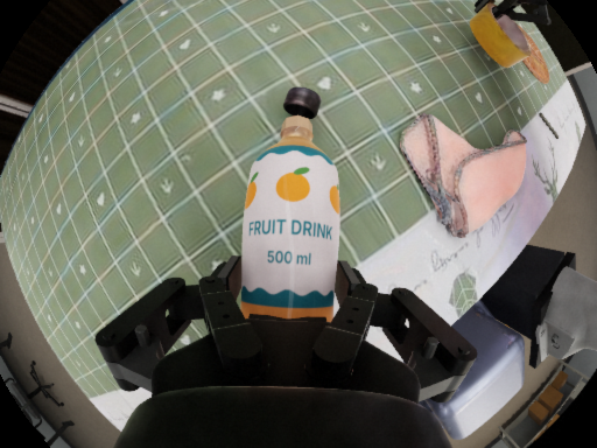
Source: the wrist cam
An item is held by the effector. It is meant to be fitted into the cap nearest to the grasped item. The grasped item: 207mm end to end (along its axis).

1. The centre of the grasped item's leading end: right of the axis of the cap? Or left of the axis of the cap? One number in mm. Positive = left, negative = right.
-1.6
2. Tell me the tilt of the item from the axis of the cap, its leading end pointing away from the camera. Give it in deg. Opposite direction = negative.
+20
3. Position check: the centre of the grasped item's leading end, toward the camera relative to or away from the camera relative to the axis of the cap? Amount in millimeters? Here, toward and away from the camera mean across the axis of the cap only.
Unclear from this view: somewhere between 12.0 mm toward and 1.0 mm toward. A closer look or another angle would help.
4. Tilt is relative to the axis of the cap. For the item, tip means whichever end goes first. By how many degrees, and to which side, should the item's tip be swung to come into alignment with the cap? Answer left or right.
11 degrees, right
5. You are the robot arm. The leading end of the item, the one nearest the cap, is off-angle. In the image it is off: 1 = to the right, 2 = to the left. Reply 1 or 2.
2
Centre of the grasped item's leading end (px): (297, 125)
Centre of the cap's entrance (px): (299, 111)
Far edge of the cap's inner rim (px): (297, 117)
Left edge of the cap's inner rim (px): (284, 107)
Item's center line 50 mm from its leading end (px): (293, 179)
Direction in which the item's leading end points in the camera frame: [0.05, -0.97, 0.26]
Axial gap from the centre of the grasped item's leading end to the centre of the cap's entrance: 13.2 mm
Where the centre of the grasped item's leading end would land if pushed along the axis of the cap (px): (301, 111)
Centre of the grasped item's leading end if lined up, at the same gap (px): (295, 125)
